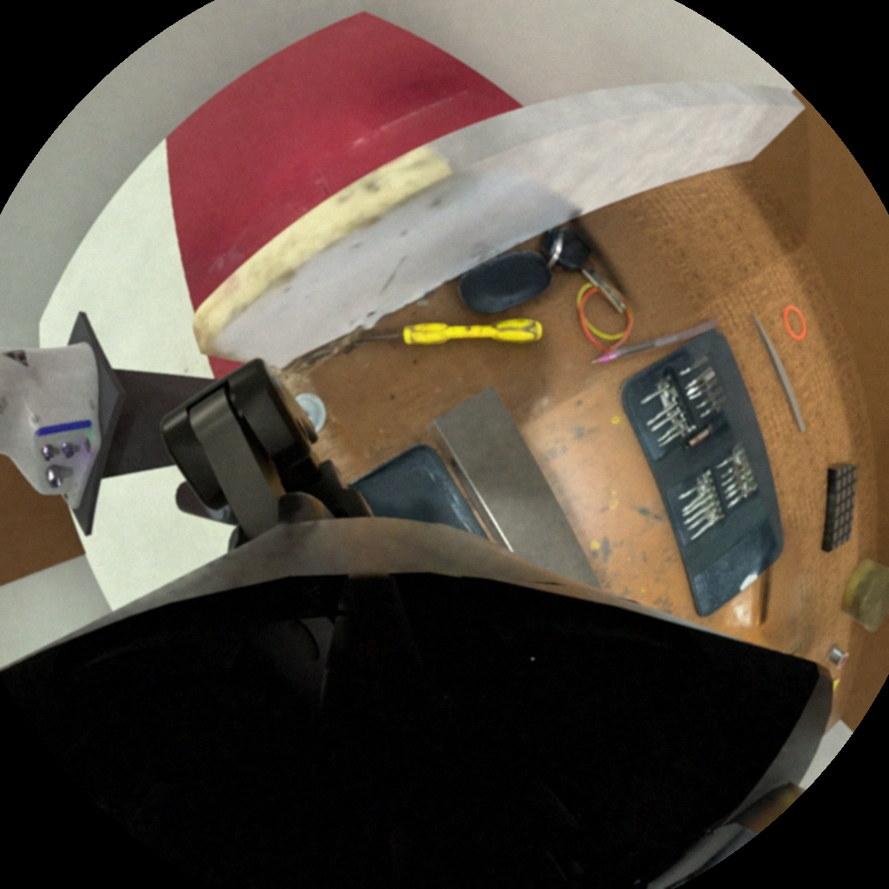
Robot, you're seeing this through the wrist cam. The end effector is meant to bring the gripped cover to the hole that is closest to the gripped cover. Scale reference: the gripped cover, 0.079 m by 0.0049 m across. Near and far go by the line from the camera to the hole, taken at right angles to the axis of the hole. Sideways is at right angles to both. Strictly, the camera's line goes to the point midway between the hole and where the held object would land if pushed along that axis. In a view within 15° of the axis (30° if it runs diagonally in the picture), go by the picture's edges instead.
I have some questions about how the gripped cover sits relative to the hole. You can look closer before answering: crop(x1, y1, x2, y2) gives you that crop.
crop(240, 350, 590, 700)
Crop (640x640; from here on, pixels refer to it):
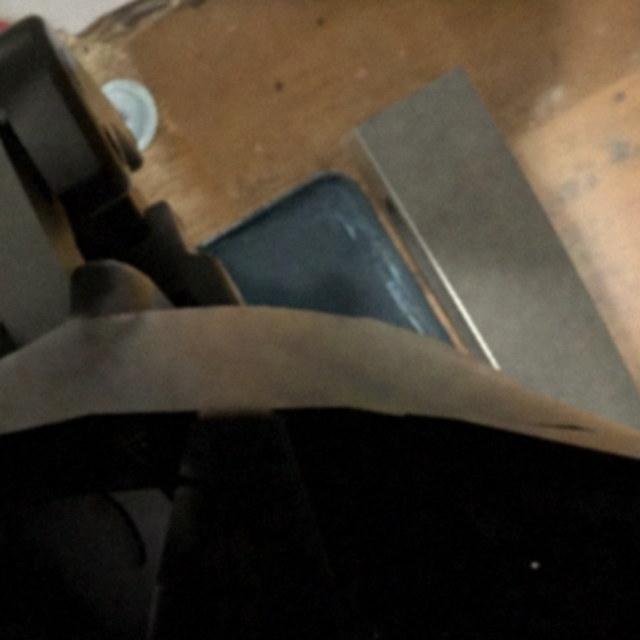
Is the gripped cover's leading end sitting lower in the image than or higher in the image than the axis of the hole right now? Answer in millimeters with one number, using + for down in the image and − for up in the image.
-17
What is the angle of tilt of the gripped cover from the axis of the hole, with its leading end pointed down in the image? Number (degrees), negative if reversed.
0
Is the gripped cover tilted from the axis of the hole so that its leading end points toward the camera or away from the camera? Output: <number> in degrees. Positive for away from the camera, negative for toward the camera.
0
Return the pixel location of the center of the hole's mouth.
(462, 330)
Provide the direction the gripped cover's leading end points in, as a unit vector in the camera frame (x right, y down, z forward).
[0.83, -0.51, 0.25]
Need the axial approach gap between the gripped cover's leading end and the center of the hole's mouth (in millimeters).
4 mm
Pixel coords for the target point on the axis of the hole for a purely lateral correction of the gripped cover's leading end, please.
(452, 337)
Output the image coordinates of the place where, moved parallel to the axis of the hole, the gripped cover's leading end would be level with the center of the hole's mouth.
(427, 277)
